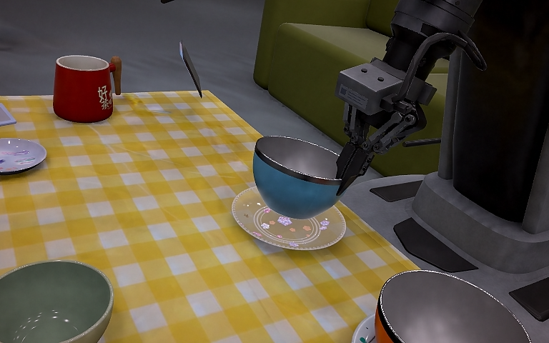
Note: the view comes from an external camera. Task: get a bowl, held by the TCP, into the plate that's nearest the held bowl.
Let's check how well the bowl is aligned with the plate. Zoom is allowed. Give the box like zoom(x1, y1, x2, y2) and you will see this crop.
zoom(210, 110, 410, 310)
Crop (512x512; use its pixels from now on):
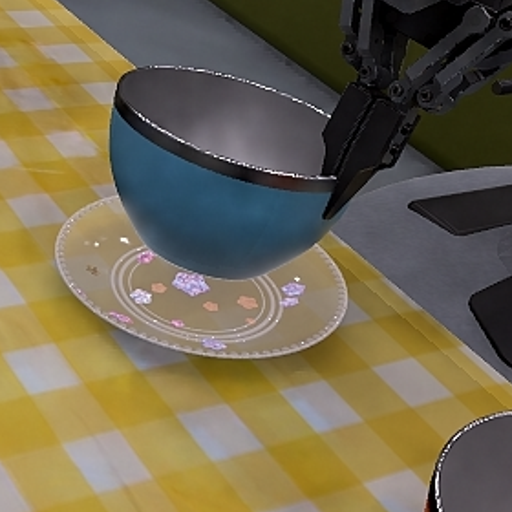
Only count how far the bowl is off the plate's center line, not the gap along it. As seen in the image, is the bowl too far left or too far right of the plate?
Too far left
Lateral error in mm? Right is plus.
-2 mm
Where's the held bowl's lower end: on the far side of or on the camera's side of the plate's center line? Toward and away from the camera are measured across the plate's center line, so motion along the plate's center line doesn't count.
Far side
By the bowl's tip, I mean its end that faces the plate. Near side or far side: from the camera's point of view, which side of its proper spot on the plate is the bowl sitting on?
Far side
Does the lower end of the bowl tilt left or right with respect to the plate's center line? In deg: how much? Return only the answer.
Left, 5°
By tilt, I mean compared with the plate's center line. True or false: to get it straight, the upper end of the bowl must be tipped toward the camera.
True
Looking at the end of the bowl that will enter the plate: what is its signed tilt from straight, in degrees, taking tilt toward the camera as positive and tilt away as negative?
6°
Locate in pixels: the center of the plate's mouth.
(202, 265)
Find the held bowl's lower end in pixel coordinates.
(202, 244)
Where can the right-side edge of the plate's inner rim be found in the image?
(341, 296)
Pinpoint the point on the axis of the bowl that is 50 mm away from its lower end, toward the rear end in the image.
(232, 152)
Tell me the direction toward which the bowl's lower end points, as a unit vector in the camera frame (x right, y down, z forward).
[-0.27, 0.89, 0.36]
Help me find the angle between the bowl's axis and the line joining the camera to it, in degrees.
66°
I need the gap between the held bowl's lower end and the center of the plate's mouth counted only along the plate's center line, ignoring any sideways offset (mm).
7 mm
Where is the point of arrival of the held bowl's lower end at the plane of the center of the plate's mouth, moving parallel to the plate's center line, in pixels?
(199, 257)
